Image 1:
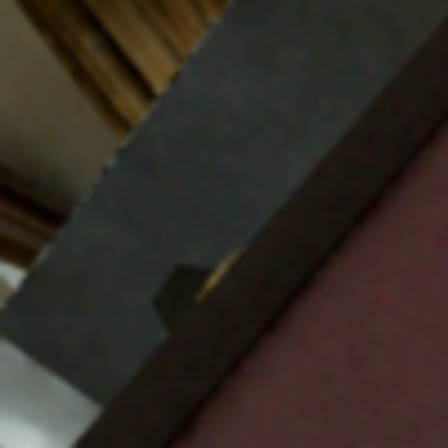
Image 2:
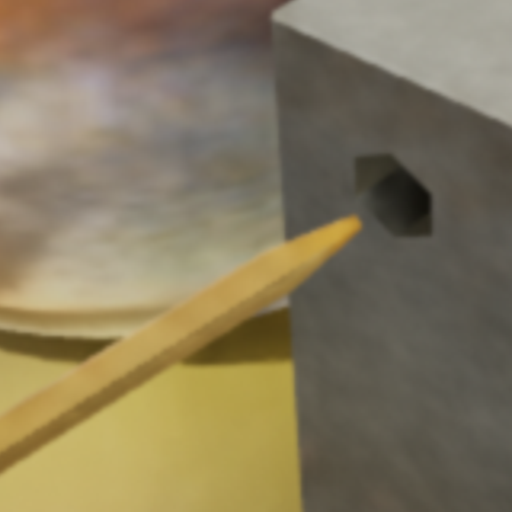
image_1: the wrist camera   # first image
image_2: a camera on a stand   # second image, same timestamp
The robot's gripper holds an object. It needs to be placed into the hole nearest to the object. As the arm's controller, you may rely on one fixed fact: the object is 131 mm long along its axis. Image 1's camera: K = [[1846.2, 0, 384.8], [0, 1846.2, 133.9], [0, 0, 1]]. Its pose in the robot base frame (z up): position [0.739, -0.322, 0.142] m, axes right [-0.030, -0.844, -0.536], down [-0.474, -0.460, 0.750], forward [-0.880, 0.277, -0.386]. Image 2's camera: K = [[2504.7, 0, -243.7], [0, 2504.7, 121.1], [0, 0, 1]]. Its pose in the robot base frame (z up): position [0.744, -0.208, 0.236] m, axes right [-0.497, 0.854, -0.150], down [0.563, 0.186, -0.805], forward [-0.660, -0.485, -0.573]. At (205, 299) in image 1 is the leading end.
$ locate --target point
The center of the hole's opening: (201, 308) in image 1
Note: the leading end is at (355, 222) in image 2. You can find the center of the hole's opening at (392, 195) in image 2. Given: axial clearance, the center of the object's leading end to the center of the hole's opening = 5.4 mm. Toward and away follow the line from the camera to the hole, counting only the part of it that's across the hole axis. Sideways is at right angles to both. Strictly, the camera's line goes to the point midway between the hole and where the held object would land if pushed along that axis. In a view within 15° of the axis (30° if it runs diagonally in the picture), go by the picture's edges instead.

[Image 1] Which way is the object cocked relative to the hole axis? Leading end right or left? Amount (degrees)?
Left, 3.4°
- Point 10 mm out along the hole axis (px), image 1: (223, 289)
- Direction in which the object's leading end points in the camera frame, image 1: [-0.35, 0.24, 0.91]
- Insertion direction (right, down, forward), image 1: [-0.29, 0.27, 0.92]
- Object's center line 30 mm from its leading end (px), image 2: (90, 387)
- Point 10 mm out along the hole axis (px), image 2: (314, 249)
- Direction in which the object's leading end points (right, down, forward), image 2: [0.82, -0.44, 0.38]
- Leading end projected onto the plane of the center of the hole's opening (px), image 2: (397, 193)
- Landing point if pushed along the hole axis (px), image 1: (193, 309)
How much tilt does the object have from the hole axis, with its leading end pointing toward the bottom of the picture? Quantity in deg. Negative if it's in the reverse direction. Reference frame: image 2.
+2.3
